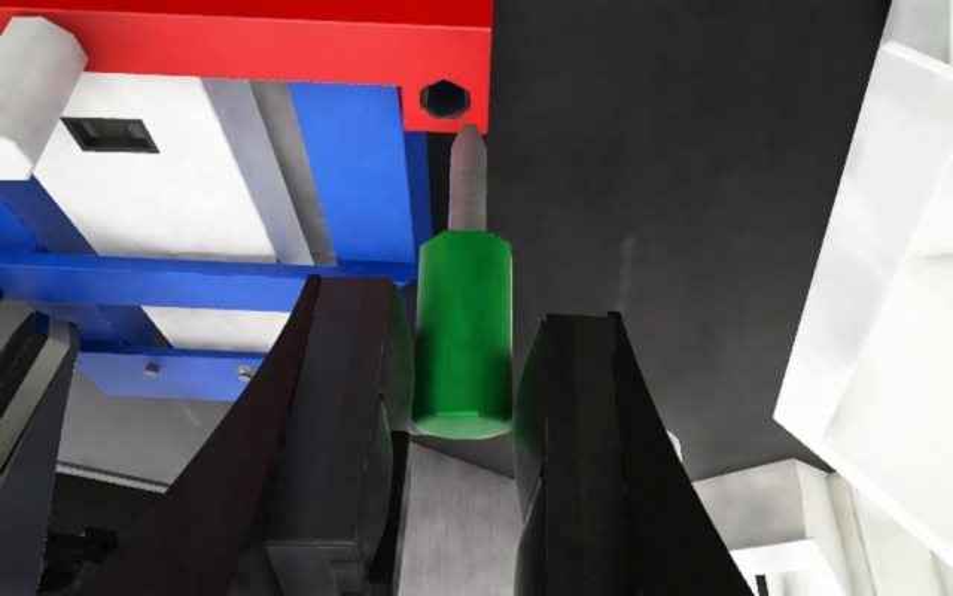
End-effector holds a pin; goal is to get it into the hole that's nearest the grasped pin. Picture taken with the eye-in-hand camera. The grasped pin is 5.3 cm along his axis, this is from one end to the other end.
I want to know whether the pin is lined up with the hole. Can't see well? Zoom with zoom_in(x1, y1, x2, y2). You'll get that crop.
zoom_in(300, 0, 600, 300)
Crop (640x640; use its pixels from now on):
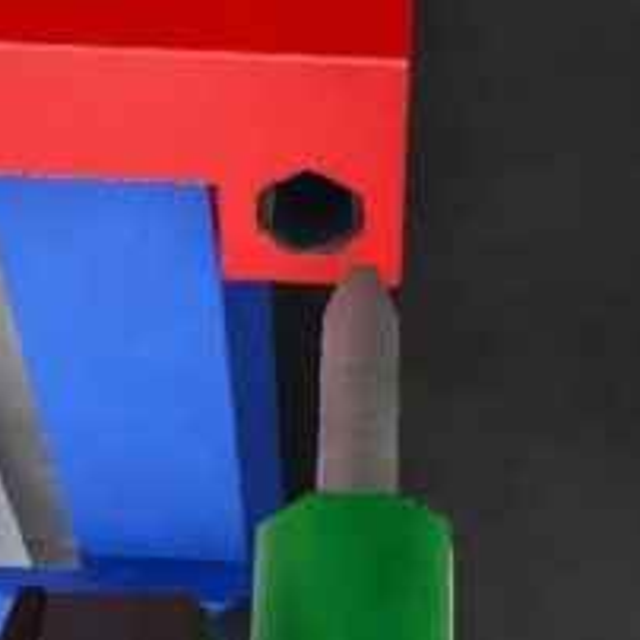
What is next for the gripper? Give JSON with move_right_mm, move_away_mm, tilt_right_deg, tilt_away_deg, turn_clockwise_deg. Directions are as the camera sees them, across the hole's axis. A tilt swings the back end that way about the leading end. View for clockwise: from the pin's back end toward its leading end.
{"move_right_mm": -4.7, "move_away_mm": 3.1, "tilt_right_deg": -2, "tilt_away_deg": -7, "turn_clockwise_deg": 0}
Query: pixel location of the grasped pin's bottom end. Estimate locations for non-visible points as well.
[361, 270]
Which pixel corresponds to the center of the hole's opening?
[309, 217]
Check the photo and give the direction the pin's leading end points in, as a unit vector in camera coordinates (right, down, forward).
[0.01, -0.91, 0.41]
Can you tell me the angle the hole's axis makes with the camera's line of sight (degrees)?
43
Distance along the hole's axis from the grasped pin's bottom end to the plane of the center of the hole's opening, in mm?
8.9 mm
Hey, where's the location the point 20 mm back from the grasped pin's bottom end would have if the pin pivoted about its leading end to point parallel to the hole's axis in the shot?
[349, 465]
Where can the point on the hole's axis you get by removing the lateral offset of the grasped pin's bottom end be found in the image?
[303, 292]
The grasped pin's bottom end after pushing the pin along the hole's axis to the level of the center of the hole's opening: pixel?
[366, 194]
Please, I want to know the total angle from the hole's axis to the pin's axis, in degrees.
7
